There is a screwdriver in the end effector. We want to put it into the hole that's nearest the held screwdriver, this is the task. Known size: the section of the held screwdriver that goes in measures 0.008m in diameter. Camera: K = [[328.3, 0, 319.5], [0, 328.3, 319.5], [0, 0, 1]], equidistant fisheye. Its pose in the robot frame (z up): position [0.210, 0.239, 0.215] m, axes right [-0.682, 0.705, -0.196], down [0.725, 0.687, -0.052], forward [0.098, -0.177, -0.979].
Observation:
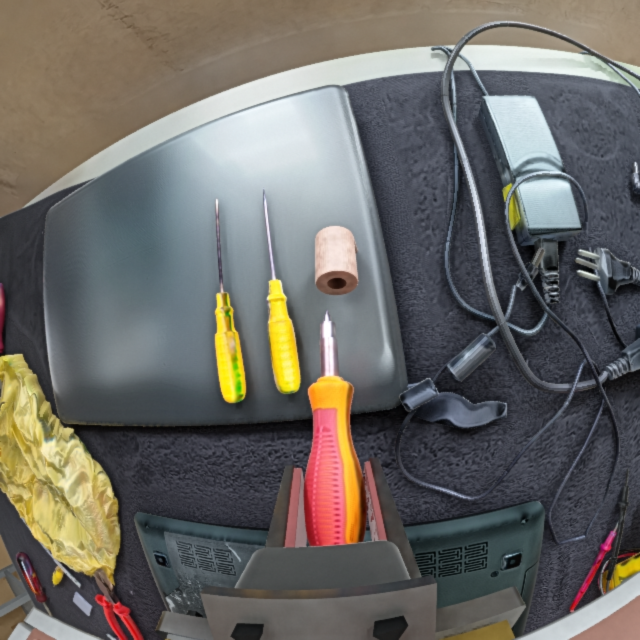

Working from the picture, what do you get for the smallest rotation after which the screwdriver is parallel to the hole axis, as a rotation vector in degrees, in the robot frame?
[1, -1, -1]
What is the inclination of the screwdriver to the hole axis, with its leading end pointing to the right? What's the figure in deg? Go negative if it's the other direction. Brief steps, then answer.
Leading end at (327, 309)
50 mm back along its center line: (332, 413)
If it were straight, that would be at (329, 413)
The difference has a component of 2.3 px to the right
At about 2.41 px/mm, that's 2.3 / 2.41 = 1.0 mm
Its rear end leans asin(1.0 / 50) = 1° that way, so its leading end points to the left
=> -1
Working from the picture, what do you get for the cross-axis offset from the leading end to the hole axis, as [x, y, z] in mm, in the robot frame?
[-5.4, 2.7, 2.8]
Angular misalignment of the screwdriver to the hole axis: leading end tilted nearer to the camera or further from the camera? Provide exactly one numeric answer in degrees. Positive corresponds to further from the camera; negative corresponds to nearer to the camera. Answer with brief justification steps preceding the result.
If it were straight, the screwdriver would be seen about 59° from end-on
It's seen about 60° from end-on
Its rear end leans 60 - 59 = 1° further from the camera, so its leading end points nearer to the camera
=> -1
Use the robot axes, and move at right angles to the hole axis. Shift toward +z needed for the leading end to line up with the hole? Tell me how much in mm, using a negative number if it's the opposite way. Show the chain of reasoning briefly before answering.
Move to the right ≈ 5.3 mm, along [-0.71, 0.69, -0.15]
Move further from the camera ≈ -4.1 mm, along [0.41, 0.22, -0.89]
z: 5.3 × -0.15 + -4.1 × -0.89 = 2.9 mm
=> 2.9
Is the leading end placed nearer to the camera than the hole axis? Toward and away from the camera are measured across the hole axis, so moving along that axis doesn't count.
No
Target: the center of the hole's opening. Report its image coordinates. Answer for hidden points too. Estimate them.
(336, 283)
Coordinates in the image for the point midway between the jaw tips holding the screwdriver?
(334, 484)
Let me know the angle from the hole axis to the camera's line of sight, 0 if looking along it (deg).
54°
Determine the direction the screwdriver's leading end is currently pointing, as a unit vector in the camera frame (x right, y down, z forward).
[-0.03, -0.88, 0.48]
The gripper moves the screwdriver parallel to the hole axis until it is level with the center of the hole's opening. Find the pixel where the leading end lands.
(326, 288)
